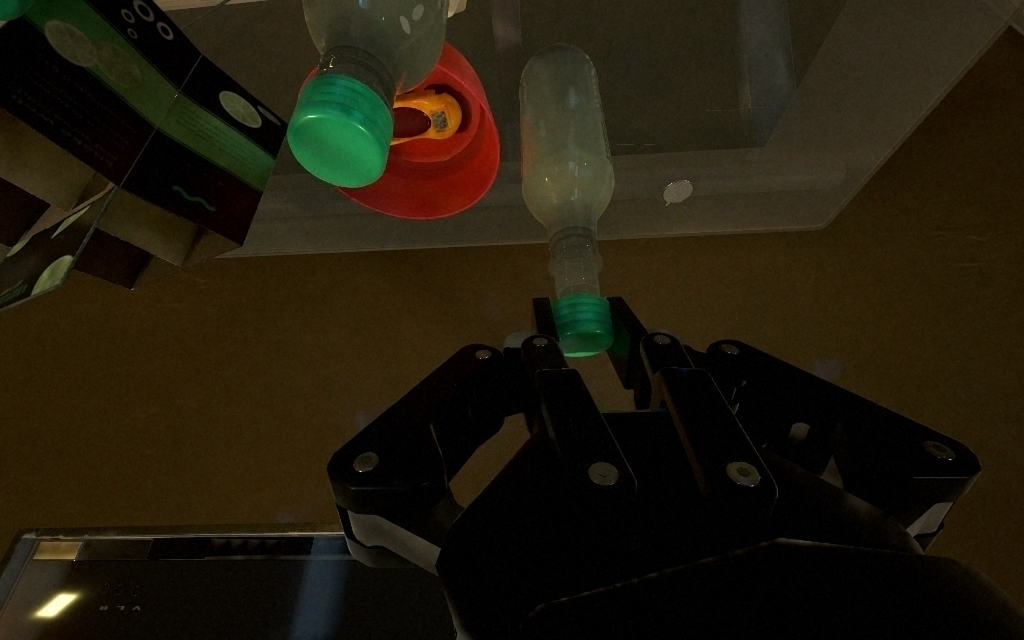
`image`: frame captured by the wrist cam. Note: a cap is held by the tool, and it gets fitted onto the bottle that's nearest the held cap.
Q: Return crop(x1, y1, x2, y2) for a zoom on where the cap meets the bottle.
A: crop(500, 220, 640, 360)
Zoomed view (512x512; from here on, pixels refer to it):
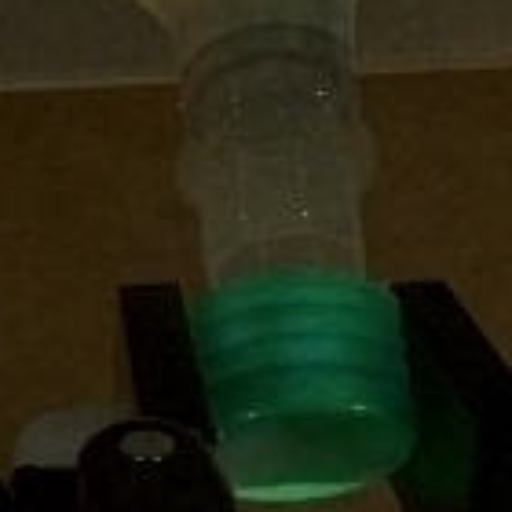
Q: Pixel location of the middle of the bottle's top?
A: (286, 273)
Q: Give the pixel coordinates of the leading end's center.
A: (284, 322)
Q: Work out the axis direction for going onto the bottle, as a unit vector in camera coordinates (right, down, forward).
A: [-0.01, -0.88, 0.48]
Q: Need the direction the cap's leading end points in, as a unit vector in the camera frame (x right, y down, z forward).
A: [-0.03, -0.89, 0.45]
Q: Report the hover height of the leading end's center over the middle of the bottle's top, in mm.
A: 13.0
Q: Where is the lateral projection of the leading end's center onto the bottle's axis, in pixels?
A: (295, 366)
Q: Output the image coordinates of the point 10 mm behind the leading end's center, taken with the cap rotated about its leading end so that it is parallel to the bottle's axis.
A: (292, 401)
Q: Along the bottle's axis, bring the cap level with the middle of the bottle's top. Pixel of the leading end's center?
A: (275, 226)
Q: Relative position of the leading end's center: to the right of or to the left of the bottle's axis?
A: left
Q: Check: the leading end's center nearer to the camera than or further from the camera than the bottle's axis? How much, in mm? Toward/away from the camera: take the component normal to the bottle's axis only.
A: 10.6 mm nearer
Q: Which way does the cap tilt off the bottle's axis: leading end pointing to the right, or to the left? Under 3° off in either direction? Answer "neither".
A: neither
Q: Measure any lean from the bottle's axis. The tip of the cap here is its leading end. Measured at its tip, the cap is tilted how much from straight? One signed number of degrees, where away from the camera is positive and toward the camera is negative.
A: -2°
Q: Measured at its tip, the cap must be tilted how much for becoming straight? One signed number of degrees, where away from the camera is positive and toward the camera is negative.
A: +2°
